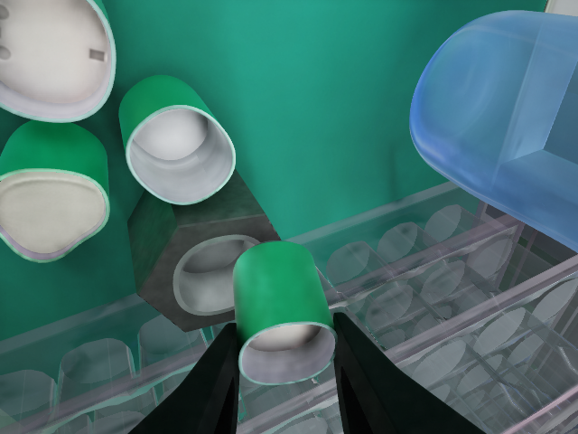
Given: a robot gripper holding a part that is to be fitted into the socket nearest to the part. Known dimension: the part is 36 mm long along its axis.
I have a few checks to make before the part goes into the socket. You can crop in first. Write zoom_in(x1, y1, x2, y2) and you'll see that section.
zoom_in(110, 110, 430, 430)
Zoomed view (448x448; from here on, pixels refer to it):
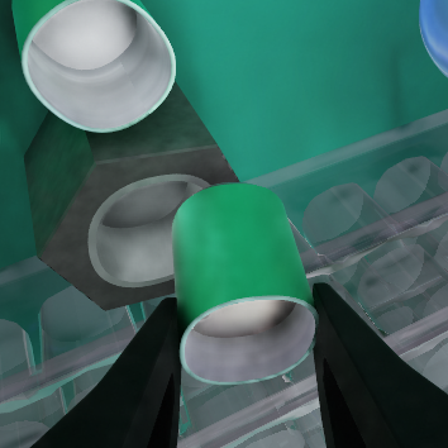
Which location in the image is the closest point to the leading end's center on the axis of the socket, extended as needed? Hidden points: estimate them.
(161, 241)
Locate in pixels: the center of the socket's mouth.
(158, 234)
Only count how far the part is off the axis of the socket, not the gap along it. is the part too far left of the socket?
no
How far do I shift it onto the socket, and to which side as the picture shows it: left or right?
17 mm to the left
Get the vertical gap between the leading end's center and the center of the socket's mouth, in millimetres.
3 mm
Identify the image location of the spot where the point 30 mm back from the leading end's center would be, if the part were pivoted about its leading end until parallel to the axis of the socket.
(279, 309)
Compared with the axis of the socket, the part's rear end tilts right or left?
Left
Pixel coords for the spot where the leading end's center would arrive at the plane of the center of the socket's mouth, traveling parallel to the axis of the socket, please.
(222, 210)
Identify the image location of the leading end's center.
(226, 217)
